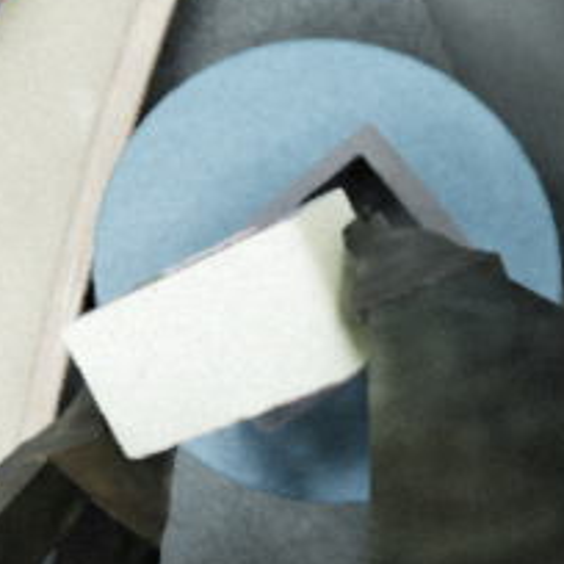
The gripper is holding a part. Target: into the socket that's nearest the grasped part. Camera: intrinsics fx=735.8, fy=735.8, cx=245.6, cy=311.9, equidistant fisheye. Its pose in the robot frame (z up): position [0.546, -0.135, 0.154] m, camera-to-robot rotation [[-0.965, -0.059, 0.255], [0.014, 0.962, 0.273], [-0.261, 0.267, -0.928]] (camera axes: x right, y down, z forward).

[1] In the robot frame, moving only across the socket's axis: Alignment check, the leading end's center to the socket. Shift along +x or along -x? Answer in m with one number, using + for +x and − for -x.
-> -0.0059
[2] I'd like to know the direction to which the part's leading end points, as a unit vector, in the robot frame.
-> [-0.04, -0.01, -1.00]
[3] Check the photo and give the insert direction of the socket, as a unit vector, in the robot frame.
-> [0.00, 0.00, -1.00]
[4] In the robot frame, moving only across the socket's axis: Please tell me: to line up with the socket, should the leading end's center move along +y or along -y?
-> +y
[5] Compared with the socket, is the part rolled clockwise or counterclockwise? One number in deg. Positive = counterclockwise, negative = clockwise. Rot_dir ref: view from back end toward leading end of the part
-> -15
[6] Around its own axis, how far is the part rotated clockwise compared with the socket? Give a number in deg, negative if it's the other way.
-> +15
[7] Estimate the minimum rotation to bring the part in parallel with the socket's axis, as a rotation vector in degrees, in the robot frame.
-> [0, -3, 0]
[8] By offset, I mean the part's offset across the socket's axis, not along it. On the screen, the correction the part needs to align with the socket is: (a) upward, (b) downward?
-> (b) downward
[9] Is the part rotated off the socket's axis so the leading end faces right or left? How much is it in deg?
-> right, 3°
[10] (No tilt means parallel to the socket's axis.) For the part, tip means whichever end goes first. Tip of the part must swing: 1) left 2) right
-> 1
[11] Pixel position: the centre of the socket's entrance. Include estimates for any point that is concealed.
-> (314, 288)
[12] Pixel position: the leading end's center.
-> (272, 287)
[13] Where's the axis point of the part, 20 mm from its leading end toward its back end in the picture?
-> (235, 320)
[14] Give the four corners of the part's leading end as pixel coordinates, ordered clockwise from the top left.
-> (159, 272), (340, 184), (396, 303), (212, 378)
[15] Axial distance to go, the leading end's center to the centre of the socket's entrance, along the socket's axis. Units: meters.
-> 0.0064 m
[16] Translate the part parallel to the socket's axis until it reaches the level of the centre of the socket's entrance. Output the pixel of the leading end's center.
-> (281, 278)
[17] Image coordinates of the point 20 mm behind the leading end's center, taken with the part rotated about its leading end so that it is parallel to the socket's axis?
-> (241, 320)
